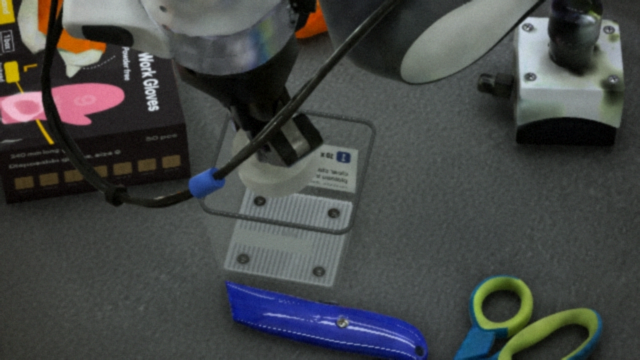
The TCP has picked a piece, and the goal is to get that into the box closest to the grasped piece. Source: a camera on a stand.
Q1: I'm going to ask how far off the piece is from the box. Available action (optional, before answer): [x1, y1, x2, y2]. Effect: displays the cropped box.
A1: [50, 0, 400, 350]
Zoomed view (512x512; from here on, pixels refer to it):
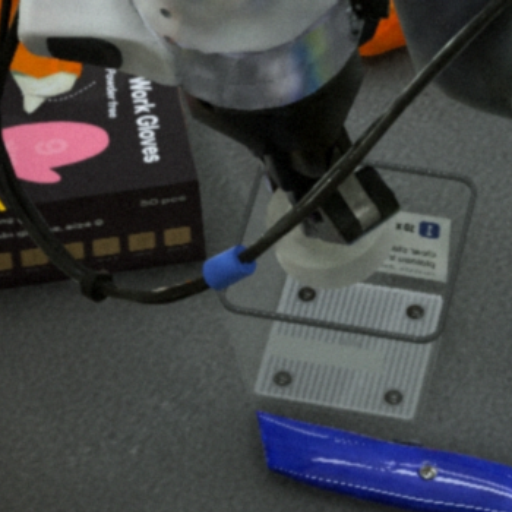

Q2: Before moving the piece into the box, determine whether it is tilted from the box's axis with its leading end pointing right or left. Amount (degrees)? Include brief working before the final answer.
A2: Leading end at [334, 236]
10 mm back along its center line: [330, 224]
If it were straight, that would be at [334, 220]
The difference has a component of 4.5 px left
At about 2.28 px/mm, that's 4.5 / 2.28 = 2.0 mm
Its tail end leans asin(2.0 / 10) = 12° that way, so its leading end points right
So: 12° right

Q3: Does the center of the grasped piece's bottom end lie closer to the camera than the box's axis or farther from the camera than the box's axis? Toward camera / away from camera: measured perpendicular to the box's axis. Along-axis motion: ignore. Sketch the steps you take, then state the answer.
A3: Leading end at [334, 236], box at [350, 240]
Gap along the axis ≈ 8.4 mm
Pushed straight in, it lands at [334, 248]
Its miss has a component of 8.4 px closer to the camera
Scale that way ≈ 1.7 px/mm
Offset = 8.4 / 1.7 = 4.9 mm
So: Closer

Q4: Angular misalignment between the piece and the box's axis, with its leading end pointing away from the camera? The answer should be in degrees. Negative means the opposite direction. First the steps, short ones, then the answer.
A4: Leading end at [334, 236]
10 mm back along its center line: [330, 224]
If it were straight, that would be at [334, 220]
The difference has a component of 3.2 px closer to the camera
At about 1.71 px/mm, that's 3.2 / 1.71 = 1.9 mm
Its tail end leans asin(1.9 / 10) = 11° that way, so its leading end points farther from the camera
So: 11

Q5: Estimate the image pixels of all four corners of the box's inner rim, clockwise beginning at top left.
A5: [269, 146], [475, 179], [435, 338], [220, 303]

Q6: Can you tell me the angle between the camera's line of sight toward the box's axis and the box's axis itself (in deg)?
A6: 41

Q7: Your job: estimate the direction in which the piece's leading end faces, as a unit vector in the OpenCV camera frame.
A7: [0.18, 0.48, 0.86]

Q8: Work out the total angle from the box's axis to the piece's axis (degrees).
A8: 16
